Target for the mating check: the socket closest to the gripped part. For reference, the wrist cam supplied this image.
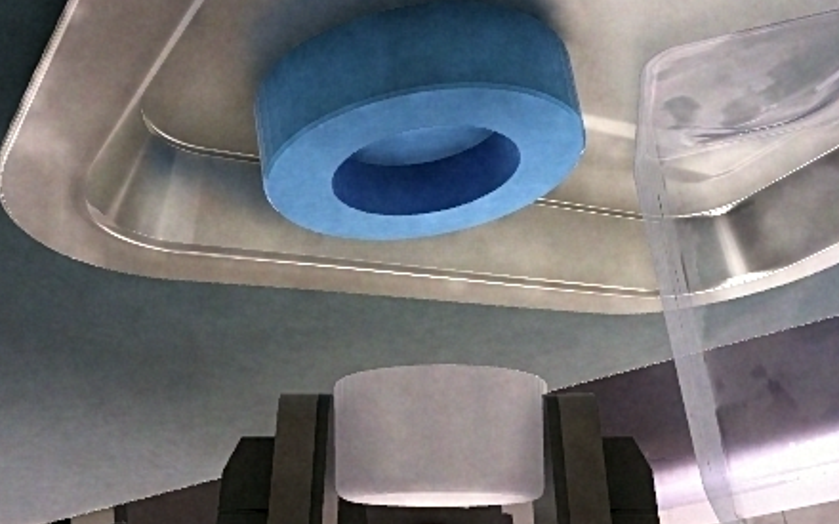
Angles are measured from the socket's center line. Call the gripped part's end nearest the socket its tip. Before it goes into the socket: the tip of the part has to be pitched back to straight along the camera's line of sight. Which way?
Away from the lens
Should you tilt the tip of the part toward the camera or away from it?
away
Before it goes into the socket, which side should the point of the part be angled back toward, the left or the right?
It should be angled back toward the left.
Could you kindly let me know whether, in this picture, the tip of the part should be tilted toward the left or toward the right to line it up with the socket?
The tip should be tilted toward the left.
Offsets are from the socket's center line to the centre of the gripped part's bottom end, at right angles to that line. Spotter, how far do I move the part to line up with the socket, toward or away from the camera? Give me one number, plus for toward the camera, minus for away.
-12.1 mm
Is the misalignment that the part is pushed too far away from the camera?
No
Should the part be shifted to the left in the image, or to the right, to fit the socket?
It should be shifted to the right.
